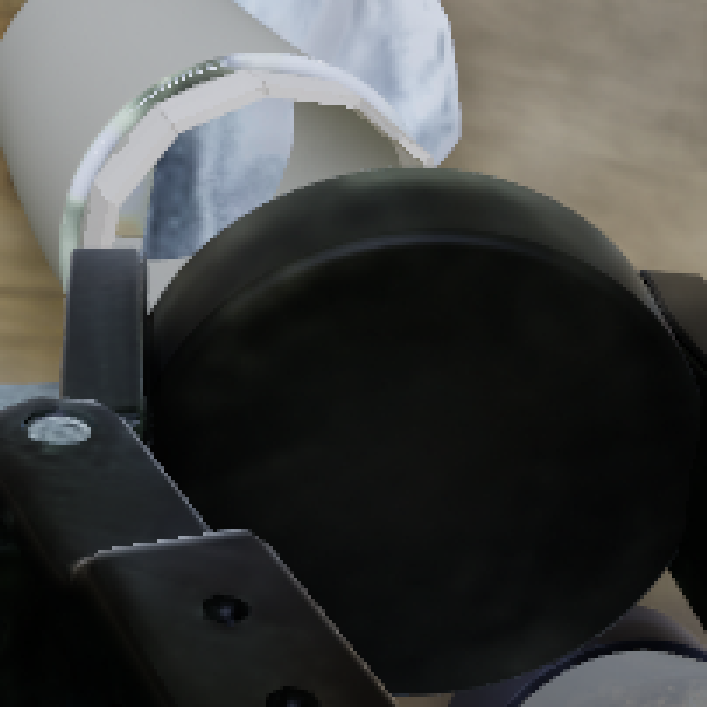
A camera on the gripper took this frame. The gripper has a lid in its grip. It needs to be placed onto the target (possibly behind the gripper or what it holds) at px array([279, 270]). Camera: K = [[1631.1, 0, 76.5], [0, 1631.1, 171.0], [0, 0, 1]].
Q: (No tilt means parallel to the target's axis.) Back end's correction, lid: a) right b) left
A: a

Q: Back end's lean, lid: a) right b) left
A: b

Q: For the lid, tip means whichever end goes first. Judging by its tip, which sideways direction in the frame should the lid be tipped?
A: Left

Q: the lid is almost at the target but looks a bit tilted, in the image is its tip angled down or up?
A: its tip is angled up.

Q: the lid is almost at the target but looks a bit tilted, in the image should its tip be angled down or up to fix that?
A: its tip should be angled down.
